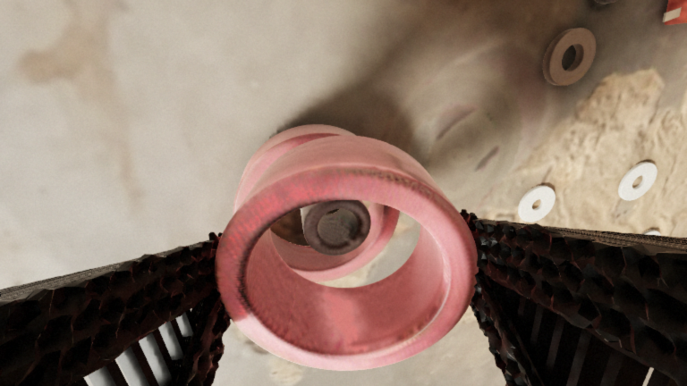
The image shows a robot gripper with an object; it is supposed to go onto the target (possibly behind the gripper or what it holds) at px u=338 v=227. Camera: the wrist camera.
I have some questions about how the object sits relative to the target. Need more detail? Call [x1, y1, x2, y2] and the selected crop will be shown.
[160, 60, 480, 380]
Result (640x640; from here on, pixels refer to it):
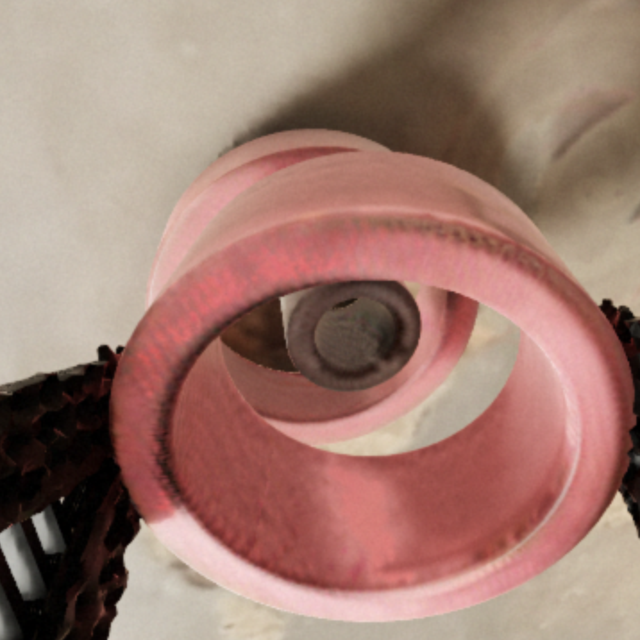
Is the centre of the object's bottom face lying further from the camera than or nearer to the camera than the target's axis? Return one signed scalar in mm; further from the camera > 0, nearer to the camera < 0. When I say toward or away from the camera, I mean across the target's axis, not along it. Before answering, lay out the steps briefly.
Leading end at [370, 341], target at [356, 336]
Gap along the axis ≈ 11.3 mm
Pushed straight on, it lands at [358, 311]
Its miss has a component of 22.0 px nearer to the camera
Scale that way ≈ 4.26 px/mm
Offset = 22.0 / 4.26 = 5.2 mm
Final answer: -5.2
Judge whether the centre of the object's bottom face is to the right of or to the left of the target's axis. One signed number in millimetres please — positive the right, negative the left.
+2.2
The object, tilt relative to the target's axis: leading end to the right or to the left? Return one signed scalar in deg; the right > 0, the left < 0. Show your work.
Leading end at [370, 341]
20 mm back along its center line: [372, 415]
If it were straight, that would be at [398, 411]
The difference has a component of 26.0 px to the left
At about 6.75 px/mm, that's 26.0 / 6.75 = 3.9 mm
Its tail end leans asin(3.9 / 20) = 11° that way, so its leading end points to the right
Final answer: +11
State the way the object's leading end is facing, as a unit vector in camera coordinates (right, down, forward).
[-0.01, -0.43, 0.90]
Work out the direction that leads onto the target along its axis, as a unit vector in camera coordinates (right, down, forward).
[-0.20, -0.40, 0.90]
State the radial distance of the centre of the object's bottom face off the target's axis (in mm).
5.6
